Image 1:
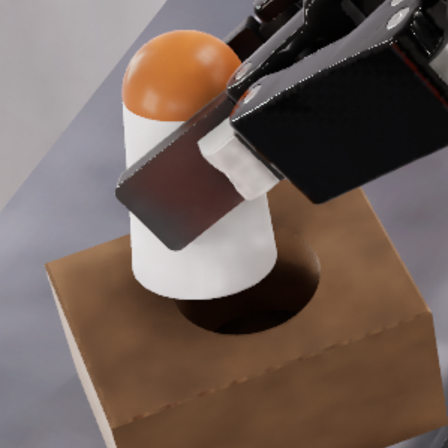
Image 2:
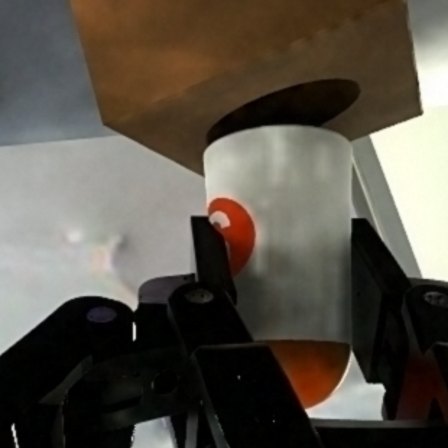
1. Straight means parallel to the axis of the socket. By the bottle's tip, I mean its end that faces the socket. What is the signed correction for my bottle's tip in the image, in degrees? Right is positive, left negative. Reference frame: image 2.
-14°

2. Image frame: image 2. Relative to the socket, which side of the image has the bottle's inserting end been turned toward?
Right

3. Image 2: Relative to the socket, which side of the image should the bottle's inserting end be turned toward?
Left

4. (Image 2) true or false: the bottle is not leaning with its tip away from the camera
false

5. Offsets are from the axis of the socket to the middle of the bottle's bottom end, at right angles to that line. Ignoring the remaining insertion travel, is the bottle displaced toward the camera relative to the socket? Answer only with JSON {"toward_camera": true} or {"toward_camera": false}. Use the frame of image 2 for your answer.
{"toward_camera": false}

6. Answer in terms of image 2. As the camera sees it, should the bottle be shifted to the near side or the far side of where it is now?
the near side

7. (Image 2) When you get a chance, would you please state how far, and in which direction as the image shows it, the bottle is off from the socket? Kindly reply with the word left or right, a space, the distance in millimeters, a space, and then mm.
left 3.7 mm
